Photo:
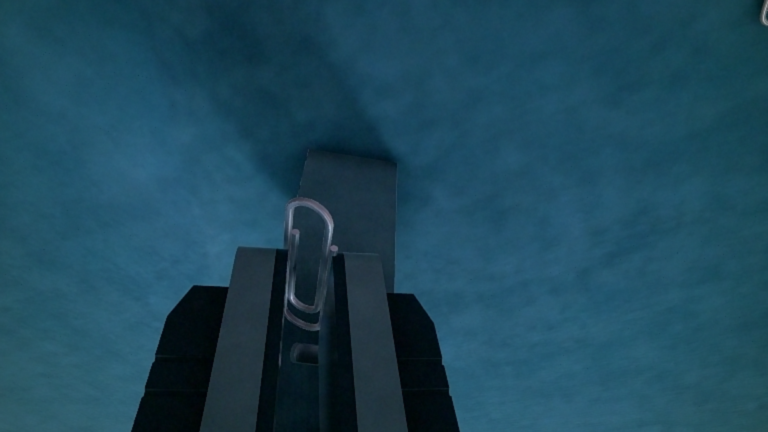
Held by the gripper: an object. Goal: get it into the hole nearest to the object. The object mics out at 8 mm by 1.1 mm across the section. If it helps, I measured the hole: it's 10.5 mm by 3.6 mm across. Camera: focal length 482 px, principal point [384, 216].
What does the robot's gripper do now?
Roll the object 19.7° anticlockwise, as seen from its tail end. Move the object 4.5 mm to the right. Then push it straight in.

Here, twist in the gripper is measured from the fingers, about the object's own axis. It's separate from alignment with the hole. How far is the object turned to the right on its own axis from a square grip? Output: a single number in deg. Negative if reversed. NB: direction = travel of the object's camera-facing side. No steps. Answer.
-26.7

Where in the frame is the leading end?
[301, 326]

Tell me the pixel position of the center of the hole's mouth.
[323, 355]

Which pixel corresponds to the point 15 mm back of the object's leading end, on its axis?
[307, 268]

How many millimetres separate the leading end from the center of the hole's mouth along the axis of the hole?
9.6 mm

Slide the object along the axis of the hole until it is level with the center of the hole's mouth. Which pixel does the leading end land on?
[298, 354]

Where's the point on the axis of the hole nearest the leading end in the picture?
[328, 327]

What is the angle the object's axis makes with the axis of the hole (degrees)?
0.7
